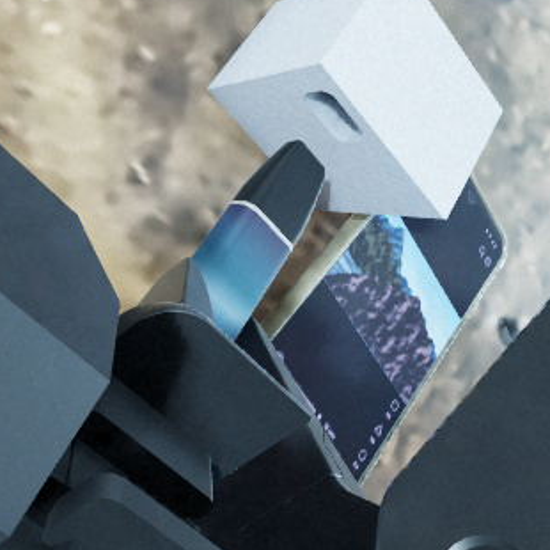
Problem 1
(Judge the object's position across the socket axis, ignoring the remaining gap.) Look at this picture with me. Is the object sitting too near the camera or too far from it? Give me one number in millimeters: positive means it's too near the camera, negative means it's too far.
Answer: -2.4 mm
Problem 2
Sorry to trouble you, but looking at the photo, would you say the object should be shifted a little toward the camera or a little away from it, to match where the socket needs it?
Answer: toward
